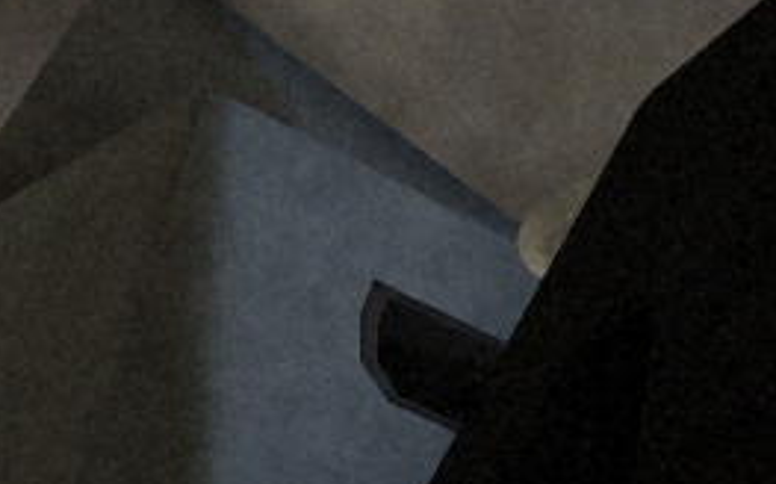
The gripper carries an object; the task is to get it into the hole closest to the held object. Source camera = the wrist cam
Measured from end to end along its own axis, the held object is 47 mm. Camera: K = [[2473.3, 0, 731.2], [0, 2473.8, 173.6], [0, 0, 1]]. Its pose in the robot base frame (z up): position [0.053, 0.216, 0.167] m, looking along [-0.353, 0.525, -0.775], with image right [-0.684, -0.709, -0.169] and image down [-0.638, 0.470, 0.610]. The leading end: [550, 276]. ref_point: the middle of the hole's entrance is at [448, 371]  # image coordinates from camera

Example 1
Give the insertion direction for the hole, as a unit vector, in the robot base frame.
[0.00, 0.94, -0.33]
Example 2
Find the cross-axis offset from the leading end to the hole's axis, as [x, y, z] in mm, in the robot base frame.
[-2.1, 0.5, 1.5]
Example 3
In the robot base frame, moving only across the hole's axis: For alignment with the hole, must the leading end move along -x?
yes
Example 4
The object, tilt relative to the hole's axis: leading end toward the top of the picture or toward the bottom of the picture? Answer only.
down
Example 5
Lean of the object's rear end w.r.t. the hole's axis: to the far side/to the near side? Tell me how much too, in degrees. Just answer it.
near side, 3.9 deg
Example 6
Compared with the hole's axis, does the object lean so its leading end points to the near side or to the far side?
far side
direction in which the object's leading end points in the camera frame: [-0.53, 0.30, 0.79]
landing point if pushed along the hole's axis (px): [432, 321]
